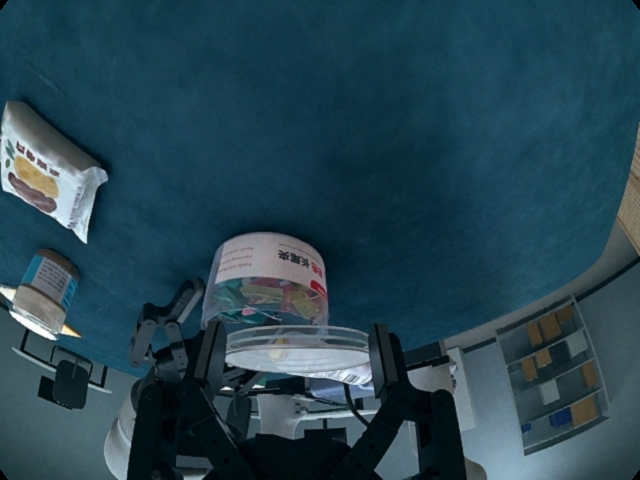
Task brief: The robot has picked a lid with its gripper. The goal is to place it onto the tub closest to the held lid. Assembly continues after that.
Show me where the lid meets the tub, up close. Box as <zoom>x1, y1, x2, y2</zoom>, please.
<zoom>160, 90, 500, 430</zoom>
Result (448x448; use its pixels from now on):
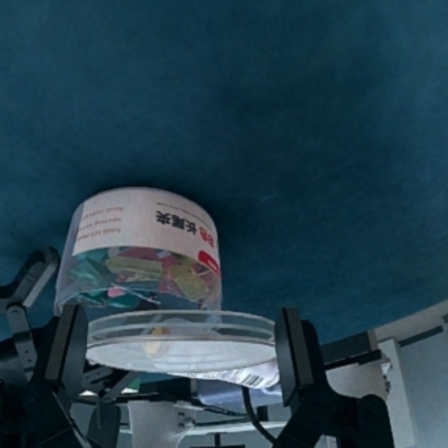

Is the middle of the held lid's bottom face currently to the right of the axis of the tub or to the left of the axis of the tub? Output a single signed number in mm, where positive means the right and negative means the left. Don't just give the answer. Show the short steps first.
Leading end at [181, 337], tub at [137, 321]
Gap along the axis ≈ 15.0 mm
Pushed straight on, it lands at [181, 311]
Its miss has a component of 43.8 px to the right
Scale that way ≈ 1.82 px/mm
Offset = 43.8 / 1.82 = 24.1 mm
Answer: +24.1

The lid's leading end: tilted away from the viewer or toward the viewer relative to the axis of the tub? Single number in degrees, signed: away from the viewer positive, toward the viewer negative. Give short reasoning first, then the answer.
If it were straight, the lid would be seen about 72° from end-on
It's seen about 77° from end-on
Its back end leans 77 - 72 = 5° away from the viewer, so its leading end points toward the viewer
Answer: -5

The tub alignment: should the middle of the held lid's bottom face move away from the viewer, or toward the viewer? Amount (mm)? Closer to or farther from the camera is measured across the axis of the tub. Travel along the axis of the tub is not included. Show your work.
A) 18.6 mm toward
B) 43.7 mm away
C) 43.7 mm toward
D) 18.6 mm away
Leading end at [181, 337], tub at [137, 321]
Gap along the axis ≈ 15.0 mm
Pushed straight on, it lands at [181, 311]
Its miss has a component of 11.9 px toward the viewer
Scale that way ≈ 0.64 px/mm
Offset = 11.9 / 0.64 = 18.6 mm
Answer: D

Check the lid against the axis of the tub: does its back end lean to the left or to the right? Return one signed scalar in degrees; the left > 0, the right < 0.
-1
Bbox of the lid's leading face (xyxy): [83, 308, 280, 354]
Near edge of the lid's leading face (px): [190, 309]
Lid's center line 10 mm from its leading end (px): [182, 356]
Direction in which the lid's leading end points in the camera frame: [-0.04, -0.81, 0.58]
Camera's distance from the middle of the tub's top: 20.9 cm
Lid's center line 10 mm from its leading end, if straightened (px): [182, 356]
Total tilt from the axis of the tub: 5°
